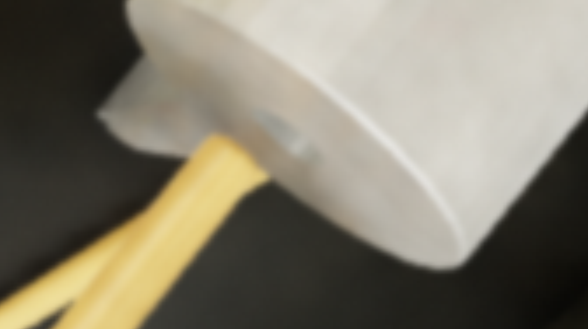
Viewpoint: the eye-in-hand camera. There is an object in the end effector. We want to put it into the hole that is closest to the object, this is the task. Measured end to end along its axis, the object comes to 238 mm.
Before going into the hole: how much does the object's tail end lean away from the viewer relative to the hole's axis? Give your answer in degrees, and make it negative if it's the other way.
-0.6
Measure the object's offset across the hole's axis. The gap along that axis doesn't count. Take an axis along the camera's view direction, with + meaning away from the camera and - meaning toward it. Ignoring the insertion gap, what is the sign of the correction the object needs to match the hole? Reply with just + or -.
+
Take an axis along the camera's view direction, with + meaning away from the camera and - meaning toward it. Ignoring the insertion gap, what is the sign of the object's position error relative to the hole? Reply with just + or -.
-
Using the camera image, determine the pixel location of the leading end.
(237, 149)
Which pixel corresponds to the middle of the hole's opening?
(288, 137)
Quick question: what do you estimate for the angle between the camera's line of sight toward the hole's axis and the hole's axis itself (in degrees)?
76.7°
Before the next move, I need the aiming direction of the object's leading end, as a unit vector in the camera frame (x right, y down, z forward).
[0.62, -0.78, 0.01]
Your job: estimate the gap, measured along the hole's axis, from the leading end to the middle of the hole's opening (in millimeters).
5.6 mm
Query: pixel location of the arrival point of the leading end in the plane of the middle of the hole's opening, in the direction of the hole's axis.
(268, 110)
